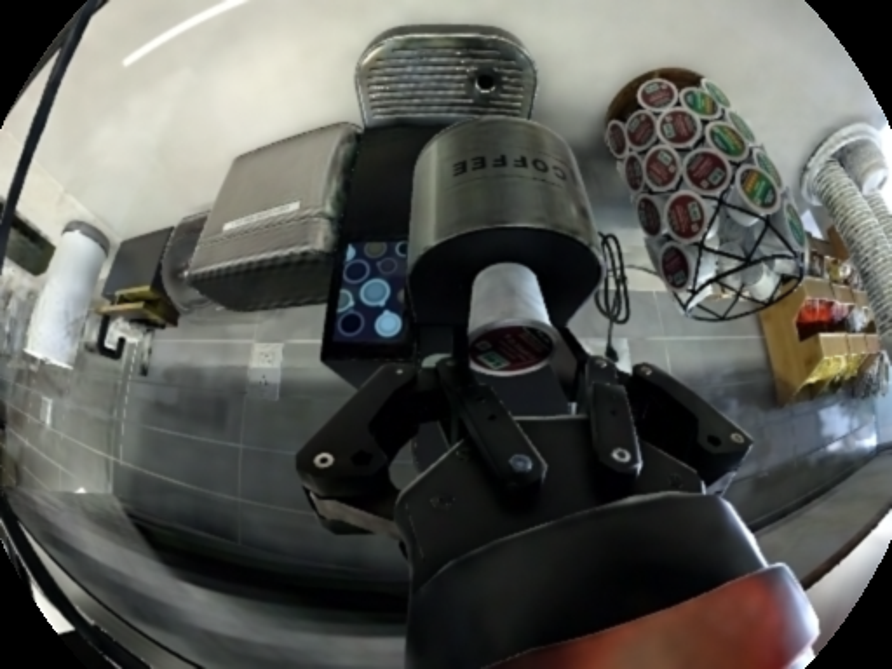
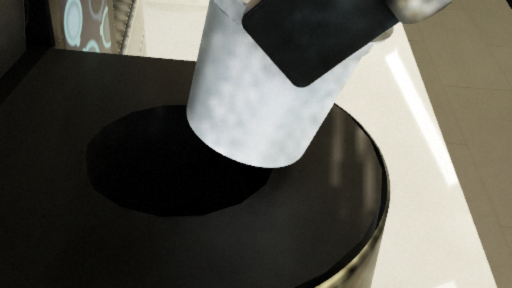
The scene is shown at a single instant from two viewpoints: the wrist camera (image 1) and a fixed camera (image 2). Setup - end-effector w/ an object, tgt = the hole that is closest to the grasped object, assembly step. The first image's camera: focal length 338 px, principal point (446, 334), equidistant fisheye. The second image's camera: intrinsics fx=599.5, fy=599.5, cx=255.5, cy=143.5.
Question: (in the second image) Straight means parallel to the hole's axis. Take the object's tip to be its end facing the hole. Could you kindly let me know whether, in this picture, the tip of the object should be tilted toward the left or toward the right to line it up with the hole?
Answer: The tip should be tilted toward the right.
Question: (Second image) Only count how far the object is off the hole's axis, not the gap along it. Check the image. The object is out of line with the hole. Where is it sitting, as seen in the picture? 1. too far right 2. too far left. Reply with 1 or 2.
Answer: 1
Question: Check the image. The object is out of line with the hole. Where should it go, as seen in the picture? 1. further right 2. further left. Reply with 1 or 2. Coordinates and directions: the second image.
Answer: 2
